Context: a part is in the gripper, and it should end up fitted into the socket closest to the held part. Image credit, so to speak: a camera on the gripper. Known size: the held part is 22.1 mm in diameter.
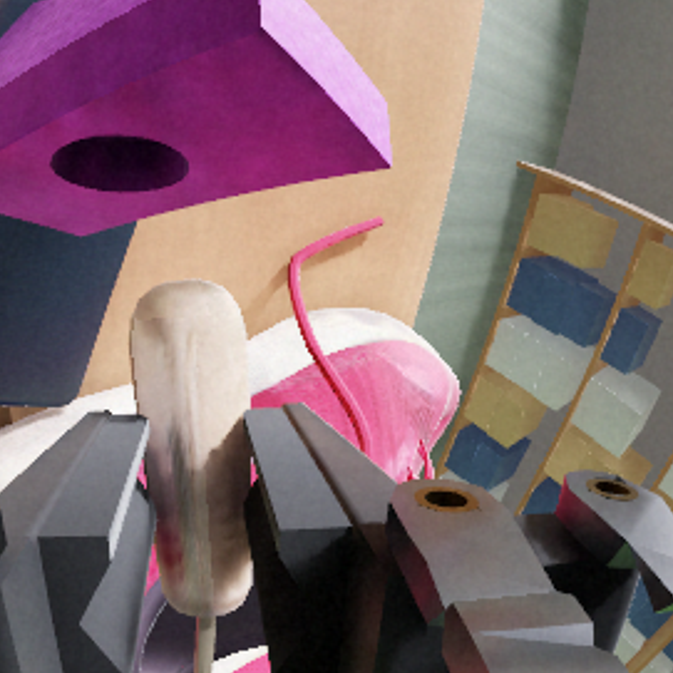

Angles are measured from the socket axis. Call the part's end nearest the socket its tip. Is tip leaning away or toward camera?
toward

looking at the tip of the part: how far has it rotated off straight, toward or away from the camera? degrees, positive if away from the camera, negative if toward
-15°

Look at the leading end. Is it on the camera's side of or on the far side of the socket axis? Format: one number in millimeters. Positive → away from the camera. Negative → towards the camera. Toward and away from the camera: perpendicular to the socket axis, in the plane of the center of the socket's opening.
-3.5

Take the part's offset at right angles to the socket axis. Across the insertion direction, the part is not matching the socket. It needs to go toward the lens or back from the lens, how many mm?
Back from the lens, 3.5 mm.

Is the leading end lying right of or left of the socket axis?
right

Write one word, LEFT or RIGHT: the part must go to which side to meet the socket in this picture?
LEFT
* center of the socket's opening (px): (119, 166)
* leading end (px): (182, 280)
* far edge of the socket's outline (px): (121, 192)
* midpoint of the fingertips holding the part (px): (198, 467)
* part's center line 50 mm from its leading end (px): (202, 525)
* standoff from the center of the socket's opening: 24.7 mm
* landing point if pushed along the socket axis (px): (187, 162)
